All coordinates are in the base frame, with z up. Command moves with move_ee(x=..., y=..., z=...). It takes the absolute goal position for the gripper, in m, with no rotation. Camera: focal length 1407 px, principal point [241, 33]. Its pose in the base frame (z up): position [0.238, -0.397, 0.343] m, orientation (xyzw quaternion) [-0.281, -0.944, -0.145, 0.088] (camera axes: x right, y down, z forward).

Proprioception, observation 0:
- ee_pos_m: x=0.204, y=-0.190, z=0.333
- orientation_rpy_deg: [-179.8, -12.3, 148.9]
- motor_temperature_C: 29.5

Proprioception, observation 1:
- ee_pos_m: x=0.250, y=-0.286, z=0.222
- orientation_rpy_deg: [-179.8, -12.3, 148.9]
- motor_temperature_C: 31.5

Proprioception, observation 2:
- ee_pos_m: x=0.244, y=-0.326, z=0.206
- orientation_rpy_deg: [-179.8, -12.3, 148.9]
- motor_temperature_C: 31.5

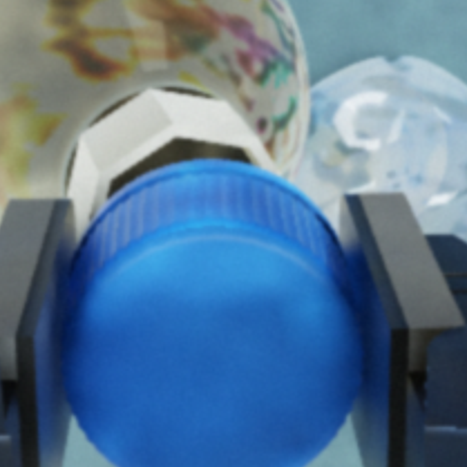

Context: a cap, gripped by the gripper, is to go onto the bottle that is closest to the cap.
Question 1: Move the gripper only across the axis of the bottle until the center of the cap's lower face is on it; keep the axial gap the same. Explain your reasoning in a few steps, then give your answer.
Now at x=0.244, y=-0.326, z=0.206
Move by x=-0.002, y=-0.005, z=0.000
x: 0.244 - 0.002 = 0.242
y: -0.326 - 0.005 = -0.331
z: 0.206 + 0.000 = 0.206
Answer: move_ee(x=0.242, y=-0.331, z=0.206)
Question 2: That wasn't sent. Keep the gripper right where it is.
move_ee(x=0.244, y=-0.326, z=0.206)
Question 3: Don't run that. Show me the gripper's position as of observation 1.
x=0.250, y=-0.286, z=0.222
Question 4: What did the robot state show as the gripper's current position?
x=0.244, y=-0.326, z=0.206
